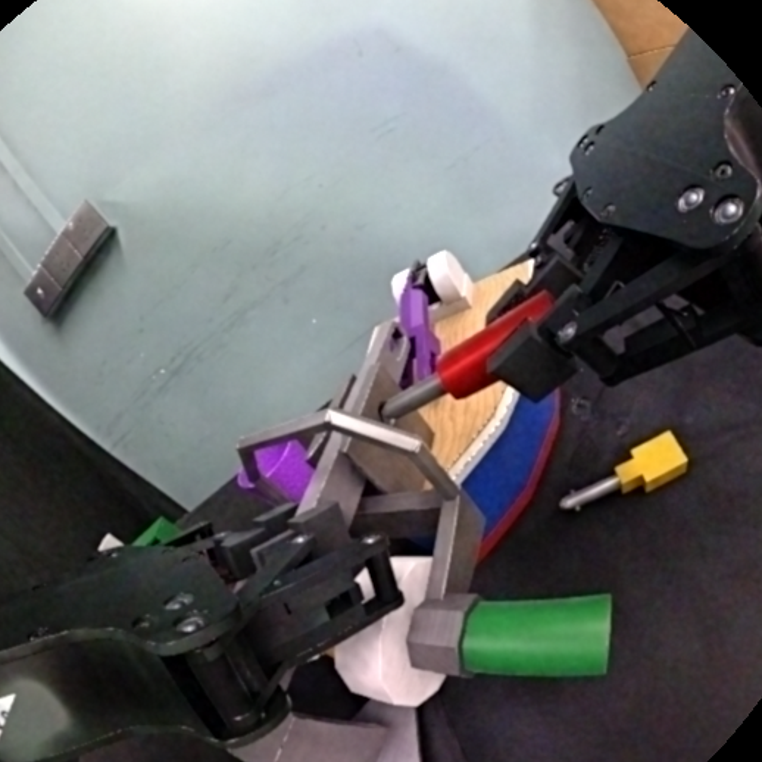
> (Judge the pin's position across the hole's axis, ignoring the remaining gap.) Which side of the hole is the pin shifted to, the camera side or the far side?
The camera side, 6.7 mm.
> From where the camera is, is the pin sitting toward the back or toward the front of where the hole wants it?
front
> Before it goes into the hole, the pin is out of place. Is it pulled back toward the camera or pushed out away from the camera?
Pulled back
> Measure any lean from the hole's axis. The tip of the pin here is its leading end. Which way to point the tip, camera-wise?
Toward the camera.
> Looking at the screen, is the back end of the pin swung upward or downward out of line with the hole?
upward
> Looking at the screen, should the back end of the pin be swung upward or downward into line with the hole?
downward
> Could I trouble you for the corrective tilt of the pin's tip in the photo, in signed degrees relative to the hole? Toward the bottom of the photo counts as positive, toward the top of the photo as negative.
-10°
